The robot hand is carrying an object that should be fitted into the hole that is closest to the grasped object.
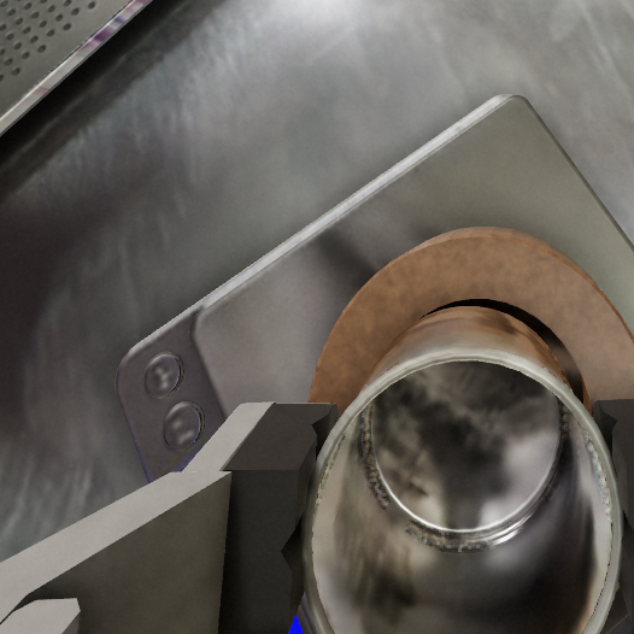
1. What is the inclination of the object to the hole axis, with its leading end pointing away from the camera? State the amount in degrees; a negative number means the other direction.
-5

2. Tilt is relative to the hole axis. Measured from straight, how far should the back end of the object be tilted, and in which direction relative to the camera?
5°, toward the camera

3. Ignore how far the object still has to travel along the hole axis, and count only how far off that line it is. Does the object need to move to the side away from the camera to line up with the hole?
Yes

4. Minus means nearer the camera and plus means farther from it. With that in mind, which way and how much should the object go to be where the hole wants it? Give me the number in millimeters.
+2.0 mm

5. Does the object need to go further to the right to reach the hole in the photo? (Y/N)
Y

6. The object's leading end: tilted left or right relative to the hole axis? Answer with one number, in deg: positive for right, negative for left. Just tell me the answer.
-7
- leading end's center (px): (466, 418)
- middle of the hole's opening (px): (478, 425)
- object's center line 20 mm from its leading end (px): (464, 505)
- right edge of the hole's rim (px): (592, 458)
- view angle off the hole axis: 23°
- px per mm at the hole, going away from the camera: 6.3
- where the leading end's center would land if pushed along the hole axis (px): (468, 409)
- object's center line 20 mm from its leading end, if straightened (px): (450, 487)
